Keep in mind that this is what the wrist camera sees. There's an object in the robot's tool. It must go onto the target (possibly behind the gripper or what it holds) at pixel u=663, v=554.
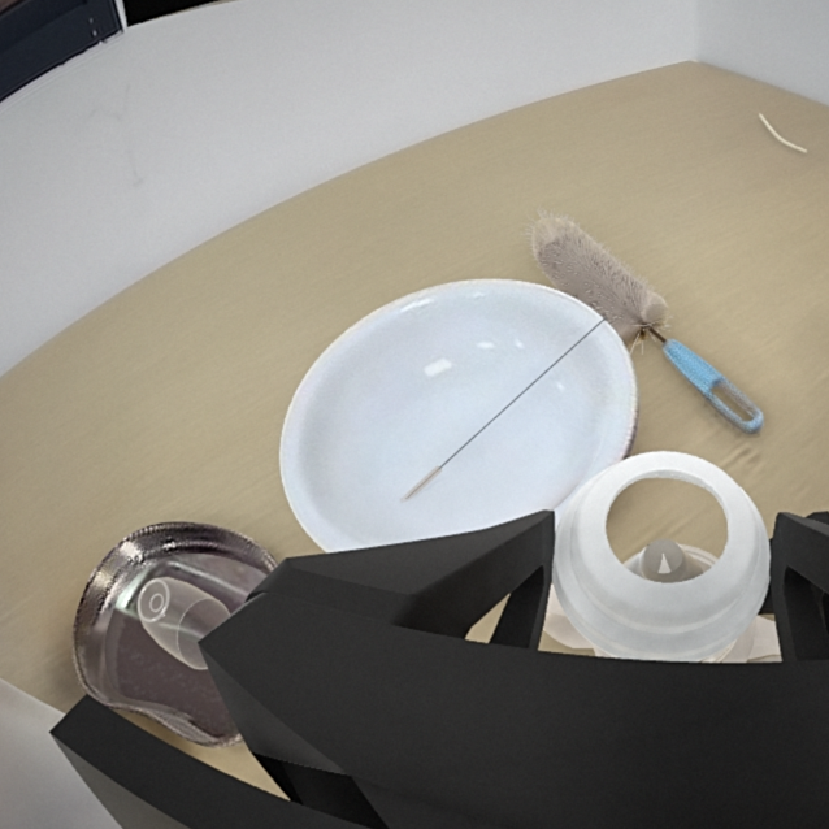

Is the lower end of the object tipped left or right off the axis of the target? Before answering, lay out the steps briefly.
Lower end at x=660, y=562
20 mm back along its center line: x=666, y=531
If it were straight, that would be at x=659, y=524
The difference has a component of 6.9 px right
At about 4.84 px/mm, that's 6.9 / 4.84 = 1.4 mm
Its rear end leans asin(1.4 / 20) = 4° that way, so its lower end points left
Answer: Left
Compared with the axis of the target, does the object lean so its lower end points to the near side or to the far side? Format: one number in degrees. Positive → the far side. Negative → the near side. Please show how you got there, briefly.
Lower end at x=660, y=562
20 mm back along its center line: x=666, y=531
If it were straight, that would be at x=659, y=524
The difference has a component of 6.6 px to the near side
At about 4.24 px/mm, that's 6.6 / 4.24 = 1.6 mm
Its rear end leans asin(1.6 / 20) = 5° that way, so its lower end points to the far side
Answer: 5
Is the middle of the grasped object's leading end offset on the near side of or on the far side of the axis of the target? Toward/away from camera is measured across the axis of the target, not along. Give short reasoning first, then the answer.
Lower end at x=660, y=562, target at x=663, y=554
Gap along the axis ≈ 3.7 mm
Pushed straight on, it lands at x=660, y=568
Its miss has a component of 13.3 px to the near side
Scale that way ≈ 3.67 px/mm
Offset = 13.3 / 3.67 = 3.6 mm
Answer: Near side
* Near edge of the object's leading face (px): x=662, y=667
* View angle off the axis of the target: 24°
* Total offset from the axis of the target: 3.7 mm
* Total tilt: 6°
